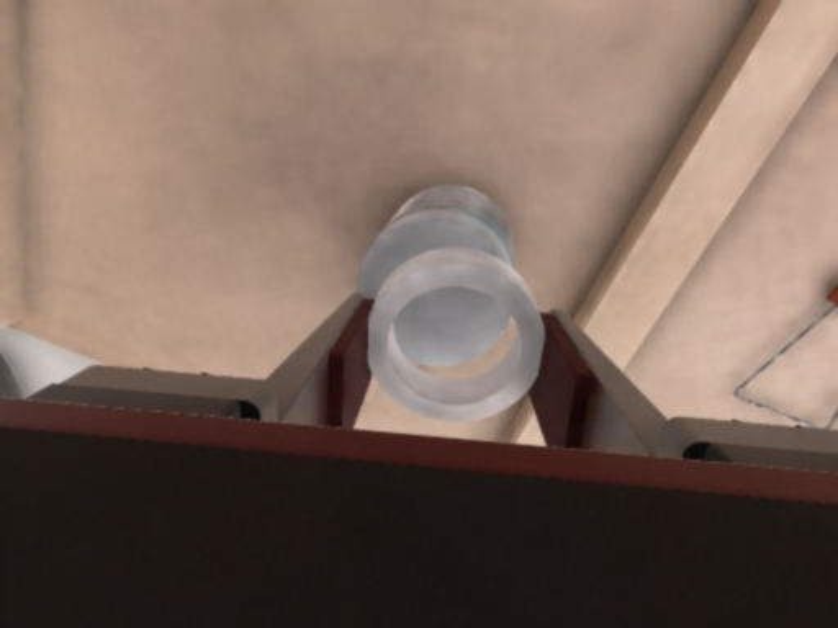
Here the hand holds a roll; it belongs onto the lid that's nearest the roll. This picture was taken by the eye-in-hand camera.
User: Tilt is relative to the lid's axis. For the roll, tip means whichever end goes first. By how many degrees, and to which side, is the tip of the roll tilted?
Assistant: 4° to the left
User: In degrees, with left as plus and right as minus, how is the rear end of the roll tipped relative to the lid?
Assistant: -4°
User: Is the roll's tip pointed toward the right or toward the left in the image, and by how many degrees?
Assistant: Toward the left, 4°
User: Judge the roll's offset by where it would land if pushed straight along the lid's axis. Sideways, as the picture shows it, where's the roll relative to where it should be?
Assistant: Too far right
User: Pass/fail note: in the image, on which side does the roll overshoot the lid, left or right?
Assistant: Right
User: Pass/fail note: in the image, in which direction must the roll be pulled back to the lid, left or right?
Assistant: Left
